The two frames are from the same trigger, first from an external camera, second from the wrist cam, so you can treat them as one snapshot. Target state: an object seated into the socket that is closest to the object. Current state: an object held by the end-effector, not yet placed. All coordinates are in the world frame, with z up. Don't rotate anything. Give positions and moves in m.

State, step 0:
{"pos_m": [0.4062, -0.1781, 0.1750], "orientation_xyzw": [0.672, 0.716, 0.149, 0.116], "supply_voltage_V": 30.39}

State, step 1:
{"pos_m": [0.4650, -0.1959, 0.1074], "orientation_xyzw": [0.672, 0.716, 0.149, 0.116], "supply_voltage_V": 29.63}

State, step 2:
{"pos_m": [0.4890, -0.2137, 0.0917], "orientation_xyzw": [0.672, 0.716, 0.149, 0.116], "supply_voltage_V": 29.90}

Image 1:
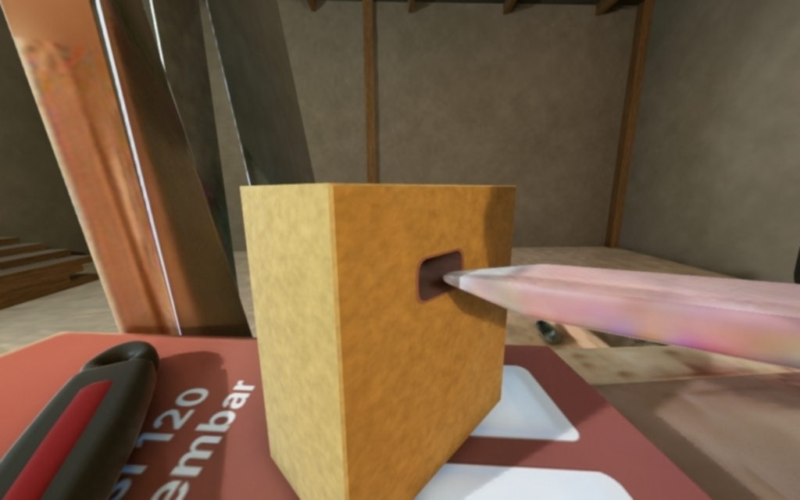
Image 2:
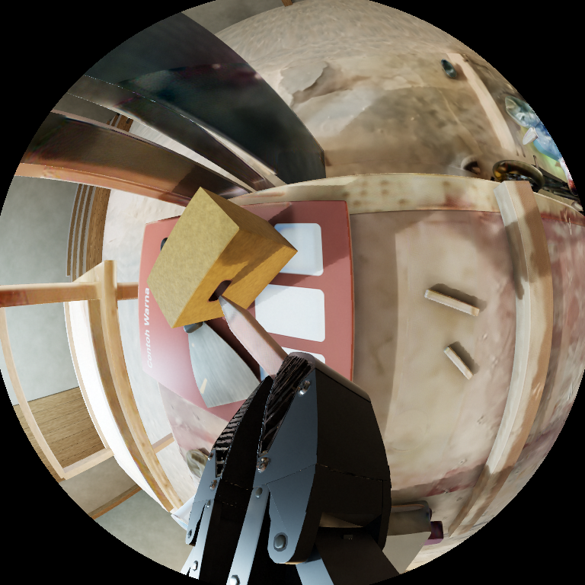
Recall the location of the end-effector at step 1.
[0.4650, -0.1959, 0.1074]
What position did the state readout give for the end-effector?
[0.4890, -0.2137, 0.0917]
